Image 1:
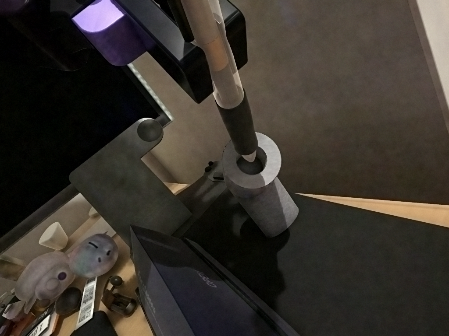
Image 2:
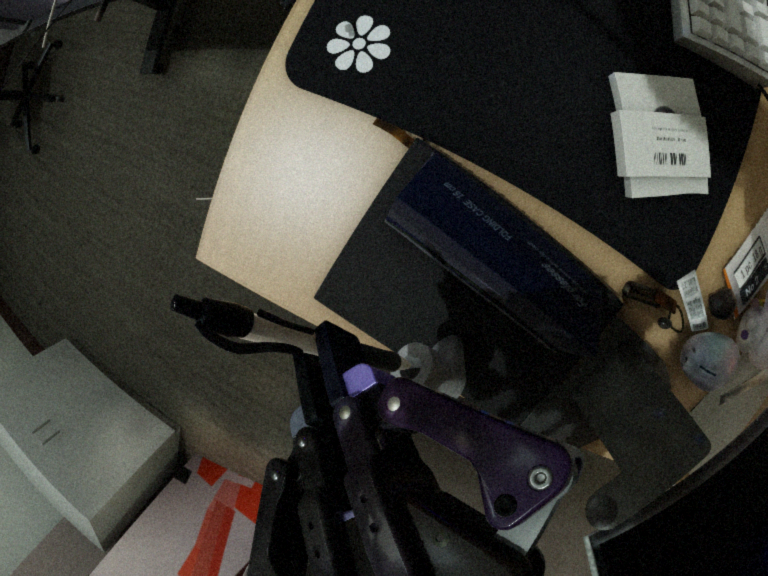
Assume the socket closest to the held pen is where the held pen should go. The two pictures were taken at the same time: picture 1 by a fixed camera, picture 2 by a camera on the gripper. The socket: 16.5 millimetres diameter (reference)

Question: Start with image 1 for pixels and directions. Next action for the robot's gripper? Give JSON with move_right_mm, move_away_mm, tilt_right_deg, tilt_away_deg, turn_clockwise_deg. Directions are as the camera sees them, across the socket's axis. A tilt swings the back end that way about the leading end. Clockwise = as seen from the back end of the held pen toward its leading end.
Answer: {"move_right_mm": 0.3, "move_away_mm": 0.4, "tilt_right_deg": 14, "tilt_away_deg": -4, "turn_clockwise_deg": 0}

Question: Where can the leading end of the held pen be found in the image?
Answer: (251, 159)

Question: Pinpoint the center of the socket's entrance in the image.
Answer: (251, 159)

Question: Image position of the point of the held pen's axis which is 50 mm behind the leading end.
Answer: (231, 105)

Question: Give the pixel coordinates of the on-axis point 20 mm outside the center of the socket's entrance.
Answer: (254, 148)

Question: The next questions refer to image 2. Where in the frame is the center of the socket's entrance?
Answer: (410, 366)

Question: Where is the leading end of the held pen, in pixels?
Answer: (408, 365)

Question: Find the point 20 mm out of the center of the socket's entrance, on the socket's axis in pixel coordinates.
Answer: (388, 357)

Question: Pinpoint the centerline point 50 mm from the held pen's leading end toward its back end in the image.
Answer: (357, 353)

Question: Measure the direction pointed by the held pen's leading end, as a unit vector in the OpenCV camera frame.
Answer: [0.54, 0.29, 0.79]

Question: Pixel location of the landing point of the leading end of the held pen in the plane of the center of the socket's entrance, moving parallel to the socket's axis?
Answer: (410, 366)

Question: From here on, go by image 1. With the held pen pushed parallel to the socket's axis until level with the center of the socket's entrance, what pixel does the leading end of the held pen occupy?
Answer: (250, 160)
